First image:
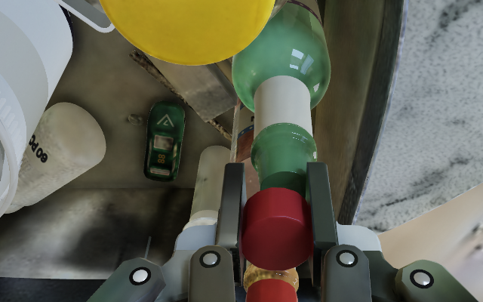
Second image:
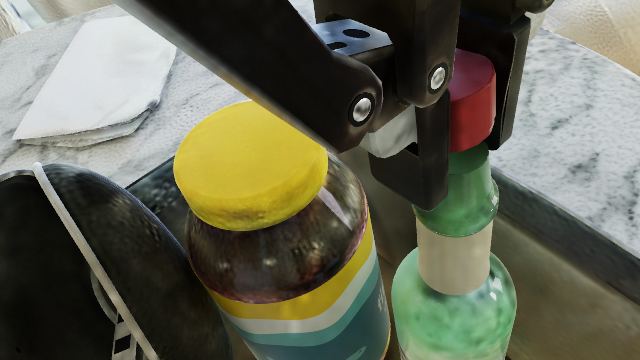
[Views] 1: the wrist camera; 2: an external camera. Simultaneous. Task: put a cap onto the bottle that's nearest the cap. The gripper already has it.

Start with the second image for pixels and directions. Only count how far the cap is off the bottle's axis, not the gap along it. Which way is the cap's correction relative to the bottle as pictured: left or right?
Right

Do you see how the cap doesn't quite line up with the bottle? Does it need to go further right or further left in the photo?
It needs to go further right.

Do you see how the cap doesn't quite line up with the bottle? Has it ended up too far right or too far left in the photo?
It's ended up too far left.

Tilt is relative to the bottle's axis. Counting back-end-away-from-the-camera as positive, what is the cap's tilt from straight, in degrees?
4 degrees

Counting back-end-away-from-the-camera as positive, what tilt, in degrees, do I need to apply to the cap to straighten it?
-4 degrees

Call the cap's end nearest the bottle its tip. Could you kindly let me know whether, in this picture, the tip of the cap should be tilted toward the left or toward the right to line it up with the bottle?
The tip should be tilted toward the left.

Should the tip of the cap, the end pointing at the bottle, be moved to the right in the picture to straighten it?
No

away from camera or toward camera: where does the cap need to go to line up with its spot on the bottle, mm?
away from camera, 2 mm

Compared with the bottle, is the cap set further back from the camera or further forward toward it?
Further forward
